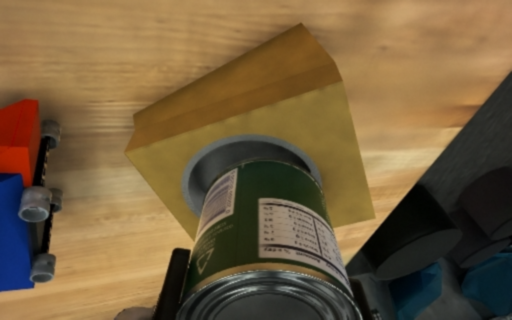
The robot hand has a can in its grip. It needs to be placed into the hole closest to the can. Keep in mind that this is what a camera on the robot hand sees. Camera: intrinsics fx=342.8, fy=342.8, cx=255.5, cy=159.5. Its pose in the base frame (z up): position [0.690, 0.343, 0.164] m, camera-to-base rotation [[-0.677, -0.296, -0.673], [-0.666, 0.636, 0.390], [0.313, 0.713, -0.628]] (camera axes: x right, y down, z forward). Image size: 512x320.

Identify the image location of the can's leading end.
(264,210)
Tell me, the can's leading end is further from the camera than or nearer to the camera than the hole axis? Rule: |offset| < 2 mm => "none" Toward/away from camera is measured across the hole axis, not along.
Further
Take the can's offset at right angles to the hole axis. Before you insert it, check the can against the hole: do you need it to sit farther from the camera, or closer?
Closer
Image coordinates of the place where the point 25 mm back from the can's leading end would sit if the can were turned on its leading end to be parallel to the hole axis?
(264,248)
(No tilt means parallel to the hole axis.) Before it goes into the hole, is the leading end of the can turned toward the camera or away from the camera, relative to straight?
away
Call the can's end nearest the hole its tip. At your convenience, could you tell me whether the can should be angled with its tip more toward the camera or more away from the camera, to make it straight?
Toward
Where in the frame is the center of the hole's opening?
(251,191)
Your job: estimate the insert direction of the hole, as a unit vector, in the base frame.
[-0.34, -0.10, -0.94]
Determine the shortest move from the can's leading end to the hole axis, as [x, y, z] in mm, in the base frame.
[8.9, -0.2, -3.2]
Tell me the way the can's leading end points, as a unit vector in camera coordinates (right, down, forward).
[0.00, -0.47, 0.88]
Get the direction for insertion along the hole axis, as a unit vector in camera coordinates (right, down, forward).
[0.00, -0.63, 0.78]
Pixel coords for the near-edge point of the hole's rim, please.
(250,140)
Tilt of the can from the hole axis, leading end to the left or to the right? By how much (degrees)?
0 degrees
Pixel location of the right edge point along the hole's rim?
(314,191)
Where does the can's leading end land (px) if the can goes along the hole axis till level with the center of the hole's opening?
(263,199)
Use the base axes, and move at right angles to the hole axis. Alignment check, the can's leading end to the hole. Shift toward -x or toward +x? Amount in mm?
8.9 mm +x
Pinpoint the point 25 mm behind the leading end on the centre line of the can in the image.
(265,241)
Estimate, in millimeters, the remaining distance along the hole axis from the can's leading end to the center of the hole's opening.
8.2 mm
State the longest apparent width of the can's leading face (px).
122
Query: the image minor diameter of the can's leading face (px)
100
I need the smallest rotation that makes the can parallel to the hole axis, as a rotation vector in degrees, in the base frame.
[-8, -8, 4]
